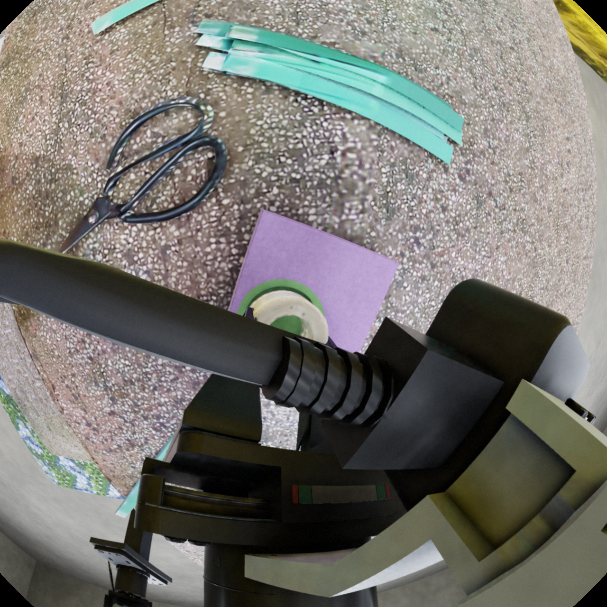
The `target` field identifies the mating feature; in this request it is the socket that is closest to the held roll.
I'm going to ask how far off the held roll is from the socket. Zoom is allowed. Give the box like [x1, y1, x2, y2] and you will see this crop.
[230, 230, 370, 370]
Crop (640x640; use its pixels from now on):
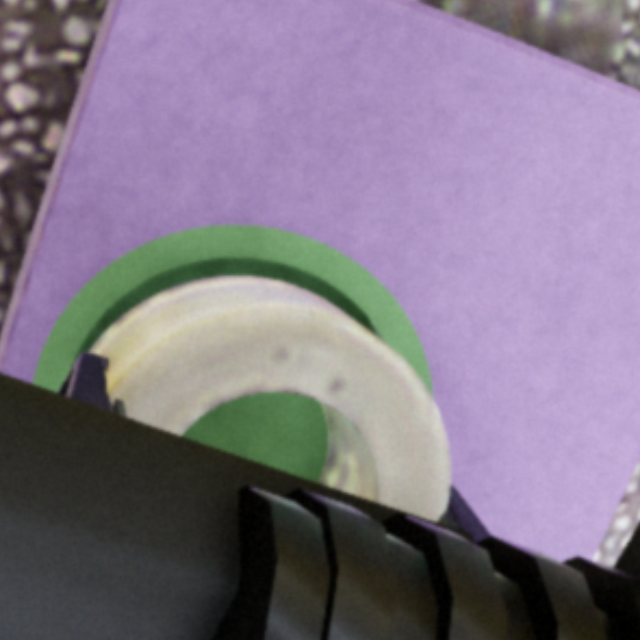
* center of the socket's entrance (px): (234, 422)
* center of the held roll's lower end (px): (231, 446)
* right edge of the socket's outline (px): (400, 377)
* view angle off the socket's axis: 23°
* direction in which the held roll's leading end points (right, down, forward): [-0.30, -0.25, 0.92]
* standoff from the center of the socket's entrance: 14 mm
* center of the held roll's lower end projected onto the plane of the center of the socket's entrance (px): (220, 403)
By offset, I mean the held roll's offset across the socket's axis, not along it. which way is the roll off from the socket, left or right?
left
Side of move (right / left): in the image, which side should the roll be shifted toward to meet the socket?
Right
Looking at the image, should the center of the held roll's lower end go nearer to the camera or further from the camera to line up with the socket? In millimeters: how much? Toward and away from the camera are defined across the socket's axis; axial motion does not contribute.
further, 3 mm
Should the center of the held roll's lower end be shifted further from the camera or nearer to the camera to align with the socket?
further
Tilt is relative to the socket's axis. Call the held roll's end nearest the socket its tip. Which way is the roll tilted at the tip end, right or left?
Left
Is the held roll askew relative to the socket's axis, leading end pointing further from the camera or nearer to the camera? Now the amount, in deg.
further, 2°
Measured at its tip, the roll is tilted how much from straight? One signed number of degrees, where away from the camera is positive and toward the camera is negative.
+2°
